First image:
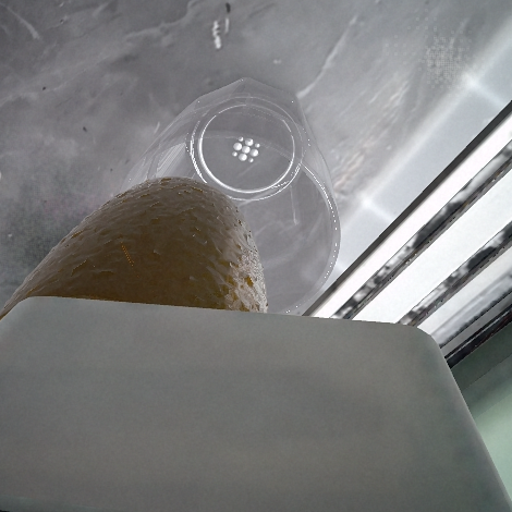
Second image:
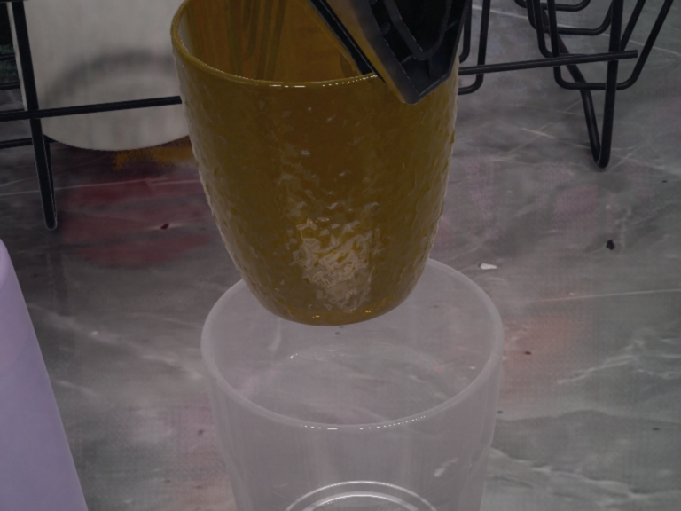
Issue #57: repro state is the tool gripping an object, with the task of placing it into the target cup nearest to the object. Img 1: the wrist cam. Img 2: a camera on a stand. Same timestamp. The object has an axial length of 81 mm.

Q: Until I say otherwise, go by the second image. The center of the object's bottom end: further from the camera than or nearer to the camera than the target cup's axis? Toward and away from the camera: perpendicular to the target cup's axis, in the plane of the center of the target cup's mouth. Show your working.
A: The second image: leading end at (334, 275), target cup at (352, 331)
The first image: leading end at (182, 235), target cup at (222, 237)
Let g be the gap along the axis, d the offset away from the second image's camera, and s the offset to the right in the second image
s ≈ -4.2 mm
In the second image it looks 15.6 mm out along the axis: 0.8 g + 0.61 d = 15.6
In the first image it looks -14.0 mm across the axis (right is positive): -0.89 d + 0.46 s = -14.0
Solving: g = 9.2 mm, d = 13.6 mm
=> further
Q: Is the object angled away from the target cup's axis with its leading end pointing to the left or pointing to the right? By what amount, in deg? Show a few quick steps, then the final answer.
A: Leading end at (334, 275)
50 mm back along its center line: (322, 120)
If it were straight, that would be at (328, 120)
The difference has a component of 5.7 px to the left
At about 3.81 px/mm, that's 5.7 / 3.81 = 1.5 mm
Its back end leans asin(1.5 / 50) = 2° that way, so its leading end points to the right
=> right, 2 deg
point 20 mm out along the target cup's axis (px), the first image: (214, 268)
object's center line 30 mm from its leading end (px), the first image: (162, 287)
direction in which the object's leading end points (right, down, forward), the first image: [0.21, -0.54, 0.81]
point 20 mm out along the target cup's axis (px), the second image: (349, 271)
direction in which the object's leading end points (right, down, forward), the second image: [0.06, 0.82, 0.57]
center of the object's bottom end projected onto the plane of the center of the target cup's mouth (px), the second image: (335, 302)
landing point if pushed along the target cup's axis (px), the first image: (187, 222)
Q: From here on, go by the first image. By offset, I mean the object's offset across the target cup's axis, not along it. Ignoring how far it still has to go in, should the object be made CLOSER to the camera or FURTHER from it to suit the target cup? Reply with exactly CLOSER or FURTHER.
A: FURTHER
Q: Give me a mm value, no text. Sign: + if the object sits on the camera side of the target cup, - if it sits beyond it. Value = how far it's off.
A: 1.7
